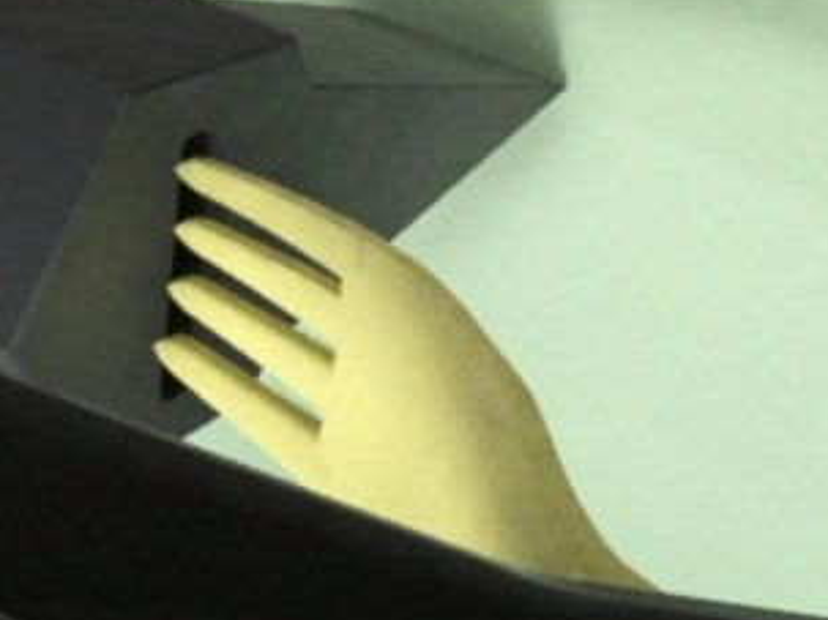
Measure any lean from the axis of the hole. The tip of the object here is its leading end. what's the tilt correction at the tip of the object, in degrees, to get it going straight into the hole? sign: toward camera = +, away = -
+7°
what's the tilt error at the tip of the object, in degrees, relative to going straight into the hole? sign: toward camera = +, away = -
-7°
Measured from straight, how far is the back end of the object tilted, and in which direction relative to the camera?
7°, toward the camera
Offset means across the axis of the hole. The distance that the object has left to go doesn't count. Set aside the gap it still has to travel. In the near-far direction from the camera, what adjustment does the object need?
Move it farther from the camera.
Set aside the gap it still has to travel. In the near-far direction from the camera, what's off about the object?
It's too near the camera.
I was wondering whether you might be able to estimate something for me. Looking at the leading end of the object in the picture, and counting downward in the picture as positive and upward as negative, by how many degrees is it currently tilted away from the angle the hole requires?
-6°
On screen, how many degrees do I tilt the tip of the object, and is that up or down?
6°, down
